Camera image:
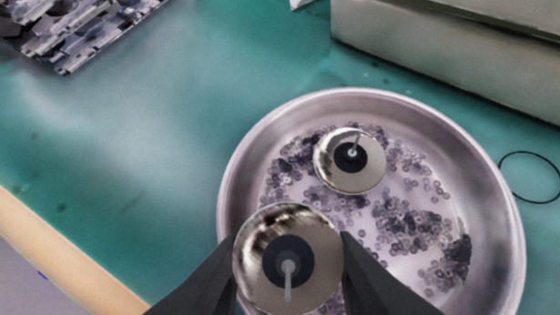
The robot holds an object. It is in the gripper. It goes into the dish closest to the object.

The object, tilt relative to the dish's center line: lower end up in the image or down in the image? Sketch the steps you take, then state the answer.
Lower end at (288, 256)
30 mm back along its center line: (287, 296)
If it were straight, that would be at (286, 239)
The difference has a component of 54.9 px down in the image
At about 4.16 px/mm, that's 54.9 / 4.16 = 13.2 mm
Its top leans asin(13.2 / 30) = 26° that way, so its lower end points up in the image
=> up
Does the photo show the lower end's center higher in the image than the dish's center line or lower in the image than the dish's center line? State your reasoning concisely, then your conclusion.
Lower end at (288, 256), dish at (365, 201)
Gap along the axis ≈ 15.3 mm
Pushed straight in, it lands at (289, 261)
Its miss has a component of 59.7 px down in the image
Scale that way ≈ 2.39 px/mm
Offset = 59.7 / 2.39 = 25.0 mm
=> lower
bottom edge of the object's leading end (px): (288, 312)
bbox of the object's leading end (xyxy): [233, 201, 343, 312]
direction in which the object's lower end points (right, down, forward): [-0.01, 0.04, 1.00]
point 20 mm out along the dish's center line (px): (377, 185)
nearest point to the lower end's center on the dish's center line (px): (374, 189)
